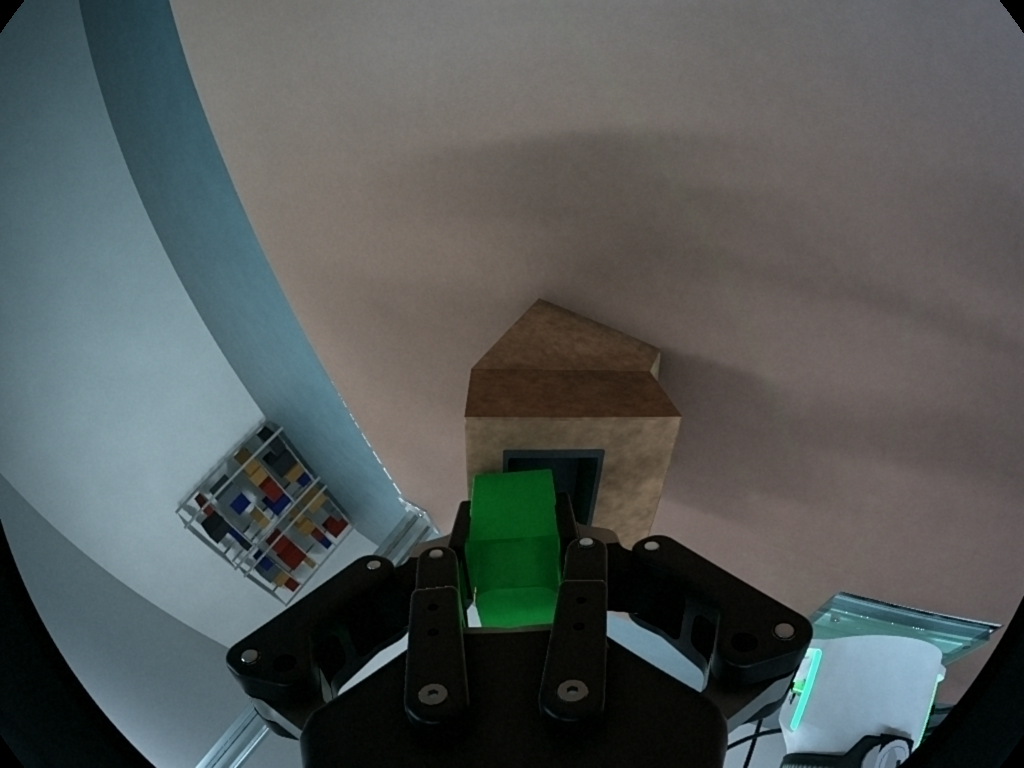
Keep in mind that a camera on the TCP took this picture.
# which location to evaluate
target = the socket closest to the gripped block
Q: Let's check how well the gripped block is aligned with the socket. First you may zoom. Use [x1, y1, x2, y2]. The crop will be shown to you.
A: [390, 440, 660, 710]
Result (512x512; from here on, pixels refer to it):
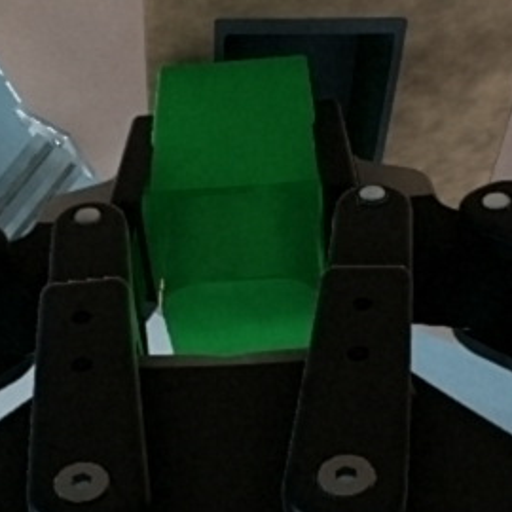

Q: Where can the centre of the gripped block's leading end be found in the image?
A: (243, 164)

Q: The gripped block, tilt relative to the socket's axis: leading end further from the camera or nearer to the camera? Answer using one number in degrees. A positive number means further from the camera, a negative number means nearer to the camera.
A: 1

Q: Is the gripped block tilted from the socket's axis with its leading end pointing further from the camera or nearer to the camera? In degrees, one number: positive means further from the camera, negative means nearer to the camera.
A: 1

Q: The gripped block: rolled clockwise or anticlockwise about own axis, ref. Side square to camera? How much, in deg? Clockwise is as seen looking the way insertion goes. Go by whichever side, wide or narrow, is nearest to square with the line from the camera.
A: anticlockwise, 3 degrees

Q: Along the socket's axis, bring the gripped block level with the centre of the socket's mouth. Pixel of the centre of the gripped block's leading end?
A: (243, 159)

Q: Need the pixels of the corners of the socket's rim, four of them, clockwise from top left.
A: (224, 34), (395, 32), (358, 237), (219, 240)

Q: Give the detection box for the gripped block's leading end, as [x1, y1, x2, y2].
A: [158, 53, 314, 251]

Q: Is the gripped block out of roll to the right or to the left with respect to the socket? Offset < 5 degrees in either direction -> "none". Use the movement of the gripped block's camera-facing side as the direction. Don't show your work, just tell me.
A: left

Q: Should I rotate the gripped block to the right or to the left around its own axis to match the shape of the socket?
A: right

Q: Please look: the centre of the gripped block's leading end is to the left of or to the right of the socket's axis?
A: left

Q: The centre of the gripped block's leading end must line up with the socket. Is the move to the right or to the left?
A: right

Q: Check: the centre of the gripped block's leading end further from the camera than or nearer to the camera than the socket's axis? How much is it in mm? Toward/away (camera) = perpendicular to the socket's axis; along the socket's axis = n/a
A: further, 2 mm

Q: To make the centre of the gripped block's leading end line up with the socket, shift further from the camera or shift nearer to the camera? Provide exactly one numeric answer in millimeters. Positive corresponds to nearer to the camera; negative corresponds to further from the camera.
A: 2

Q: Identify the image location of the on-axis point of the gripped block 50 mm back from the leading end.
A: (250, 343)

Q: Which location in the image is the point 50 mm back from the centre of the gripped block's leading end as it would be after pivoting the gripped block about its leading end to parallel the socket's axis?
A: (253, 344)

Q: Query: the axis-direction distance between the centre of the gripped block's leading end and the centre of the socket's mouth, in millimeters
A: 2 mm

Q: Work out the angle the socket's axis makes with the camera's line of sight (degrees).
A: 45 degrees

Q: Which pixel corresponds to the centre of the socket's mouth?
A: (299, 149)

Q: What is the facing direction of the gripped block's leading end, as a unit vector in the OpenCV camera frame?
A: [-0.01, -0.43, 0.90]

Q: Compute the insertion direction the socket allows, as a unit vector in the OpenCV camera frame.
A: [-0.03, -0.45, 0.89]
